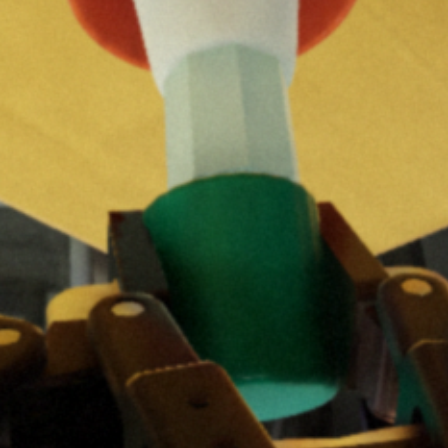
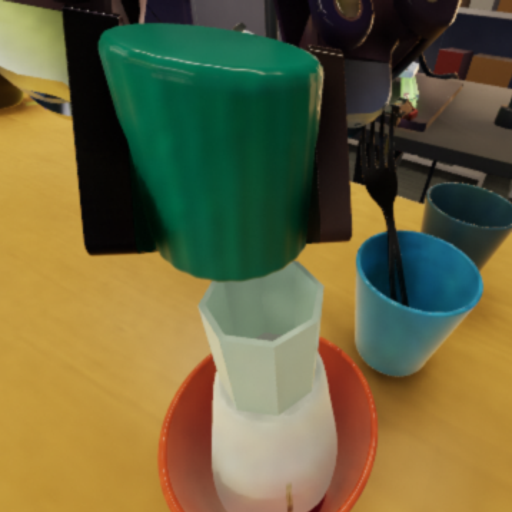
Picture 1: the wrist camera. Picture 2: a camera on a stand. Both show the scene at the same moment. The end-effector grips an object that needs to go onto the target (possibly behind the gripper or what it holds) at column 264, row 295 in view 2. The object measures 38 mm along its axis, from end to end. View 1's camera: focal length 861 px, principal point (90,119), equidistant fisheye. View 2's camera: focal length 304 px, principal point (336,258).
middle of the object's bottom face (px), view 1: (227,212)
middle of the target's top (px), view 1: (236,203)
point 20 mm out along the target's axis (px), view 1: (243,289)
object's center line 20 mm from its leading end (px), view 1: (238,309)
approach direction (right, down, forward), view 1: [0.01, -0.81, 0.59]
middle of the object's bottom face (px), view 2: (236,233)
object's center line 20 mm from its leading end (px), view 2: (230,153)
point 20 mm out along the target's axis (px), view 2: (259,224)
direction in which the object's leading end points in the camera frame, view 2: [-0.15, 0.73, 0.66]
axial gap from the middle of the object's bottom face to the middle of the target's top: 9.5 mm
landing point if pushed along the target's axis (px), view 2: (240,262)
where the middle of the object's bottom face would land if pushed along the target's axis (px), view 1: (224,171)
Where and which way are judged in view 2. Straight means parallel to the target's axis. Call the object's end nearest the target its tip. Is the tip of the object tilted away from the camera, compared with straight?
Yes
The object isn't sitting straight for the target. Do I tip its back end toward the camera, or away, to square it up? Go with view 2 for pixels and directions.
Away
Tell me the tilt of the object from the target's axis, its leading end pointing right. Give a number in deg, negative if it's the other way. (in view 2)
-2
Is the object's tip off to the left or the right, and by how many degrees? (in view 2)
The left, 2°
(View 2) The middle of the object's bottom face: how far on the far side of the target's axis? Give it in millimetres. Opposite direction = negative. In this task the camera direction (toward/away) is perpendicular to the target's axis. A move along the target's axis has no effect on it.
12.5
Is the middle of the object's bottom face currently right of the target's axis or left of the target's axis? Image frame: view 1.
left
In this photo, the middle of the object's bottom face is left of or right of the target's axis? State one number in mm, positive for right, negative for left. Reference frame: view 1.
-1.9
